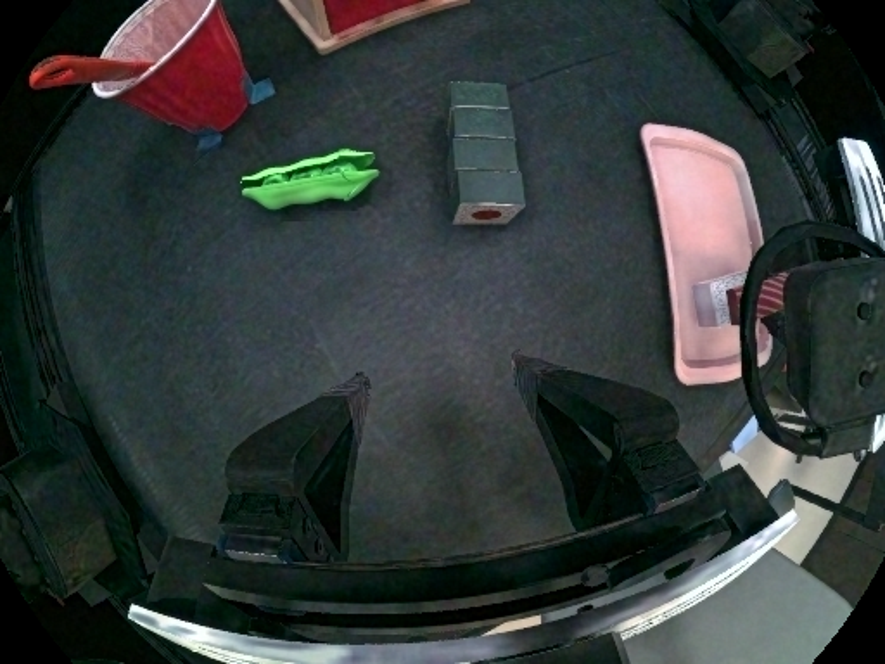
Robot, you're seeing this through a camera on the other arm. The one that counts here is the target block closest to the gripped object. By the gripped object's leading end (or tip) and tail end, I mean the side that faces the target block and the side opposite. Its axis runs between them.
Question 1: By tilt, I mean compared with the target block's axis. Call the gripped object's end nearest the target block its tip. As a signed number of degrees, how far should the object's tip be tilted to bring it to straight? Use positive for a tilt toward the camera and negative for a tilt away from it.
+7°
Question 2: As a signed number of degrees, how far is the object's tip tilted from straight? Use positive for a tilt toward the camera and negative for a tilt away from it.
-7°
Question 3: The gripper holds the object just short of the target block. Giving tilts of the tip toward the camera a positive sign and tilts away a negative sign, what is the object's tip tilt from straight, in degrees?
-7°
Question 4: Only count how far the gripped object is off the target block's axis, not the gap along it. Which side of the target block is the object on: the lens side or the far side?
the lens side
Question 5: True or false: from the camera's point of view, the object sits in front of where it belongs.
True
